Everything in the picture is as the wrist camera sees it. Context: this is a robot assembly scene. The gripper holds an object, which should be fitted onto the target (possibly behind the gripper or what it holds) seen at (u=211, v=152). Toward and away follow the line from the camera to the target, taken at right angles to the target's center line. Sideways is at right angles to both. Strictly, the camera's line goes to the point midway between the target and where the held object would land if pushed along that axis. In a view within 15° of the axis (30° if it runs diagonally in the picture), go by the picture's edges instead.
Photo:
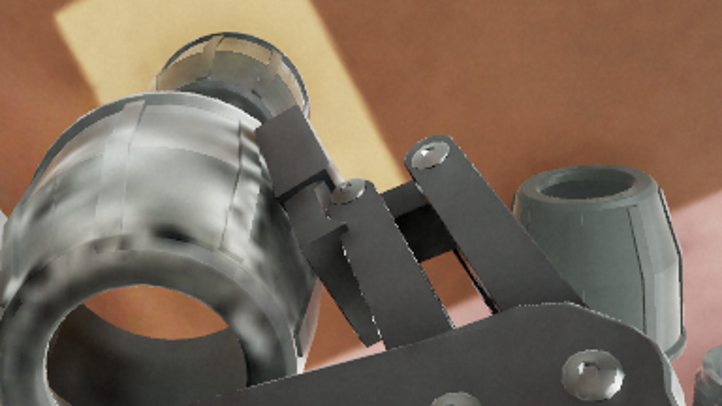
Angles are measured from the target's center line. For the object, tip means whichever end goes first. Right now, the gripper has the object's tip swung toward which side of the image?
Left

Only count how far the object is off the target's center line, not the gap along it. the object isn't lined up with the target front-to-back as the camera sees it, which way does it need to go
back, away from the camera

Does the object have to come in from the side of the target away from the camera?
No

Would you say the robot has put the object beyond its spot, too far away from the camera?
No
